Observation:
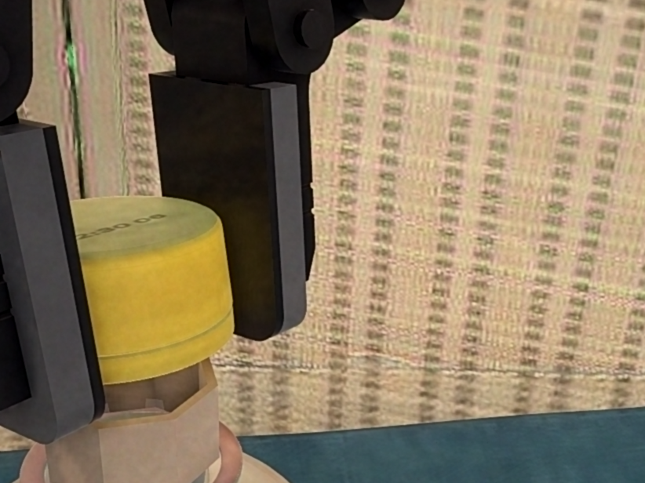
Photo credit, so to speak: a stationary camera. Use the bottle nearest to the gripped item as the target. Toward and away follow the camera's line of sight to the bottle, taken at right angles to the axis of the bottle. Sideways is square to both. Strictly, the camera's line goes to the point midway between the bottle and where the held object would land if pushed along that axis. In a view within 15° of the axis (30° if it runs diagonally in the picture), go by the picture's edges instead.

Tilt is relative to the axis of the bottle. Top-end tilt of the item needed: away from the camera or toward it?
The top end needs tilting 9° toward the camera.
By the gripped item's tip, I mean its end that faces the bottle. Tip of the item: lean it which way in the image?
Left
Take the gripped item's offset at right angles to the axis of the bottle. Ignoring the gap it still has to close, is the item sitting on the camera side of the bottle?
No
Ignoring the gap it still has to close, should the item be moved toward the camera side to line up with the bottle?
Yes
